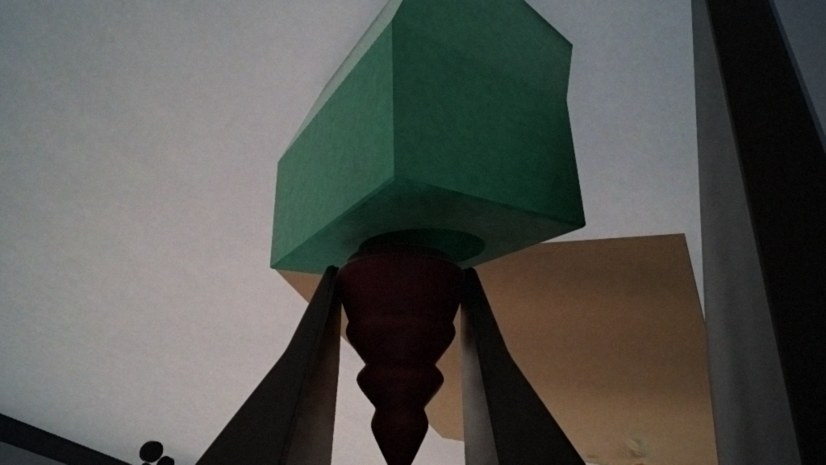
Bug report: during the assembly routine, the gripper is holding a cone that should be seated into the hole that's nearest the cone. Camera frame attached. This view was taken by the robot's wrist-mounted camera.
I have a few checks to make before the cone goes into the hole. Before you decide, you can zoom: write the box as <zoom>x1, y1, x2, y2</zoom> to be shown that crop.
<zoom>260, 125, 600, 465</zoom>
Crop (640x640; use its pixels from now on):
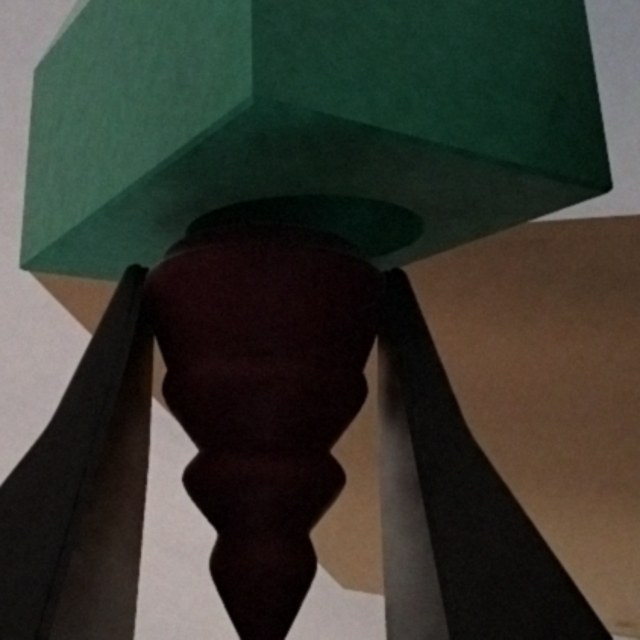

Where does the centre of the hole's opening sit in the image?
(305, 234)

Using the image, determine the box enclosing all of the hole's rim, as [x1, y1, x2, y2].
[185, 194, 424, 266]

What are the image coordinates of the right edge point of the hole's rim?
(424, 231)

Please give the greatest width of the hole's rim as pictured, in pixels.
240 px

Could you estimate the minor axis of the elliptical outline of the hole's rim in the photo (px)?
71 px

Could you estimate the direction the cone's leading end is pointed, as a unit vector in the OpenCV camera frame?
[0.00, -0.91, 0.40]

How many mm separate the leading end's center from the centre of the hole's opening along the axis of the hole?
4.0 mm

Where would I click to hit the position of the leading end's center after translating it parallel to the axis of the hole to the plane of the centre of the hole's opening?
(266, 227)

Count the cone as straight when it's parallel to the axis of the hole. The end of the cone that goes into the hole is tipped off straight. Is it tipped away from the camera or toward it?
away

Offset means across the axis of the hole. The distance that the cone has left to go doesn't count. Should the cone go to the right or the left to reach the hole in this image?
The right

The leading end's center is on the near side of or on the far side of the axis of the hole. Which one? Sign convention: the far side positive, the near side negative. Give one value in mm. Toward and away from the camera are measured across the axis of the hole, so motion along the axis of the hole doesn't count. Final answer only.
-4.0

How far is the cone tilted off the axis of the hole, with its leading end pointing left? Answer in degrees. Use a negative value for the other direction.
-1
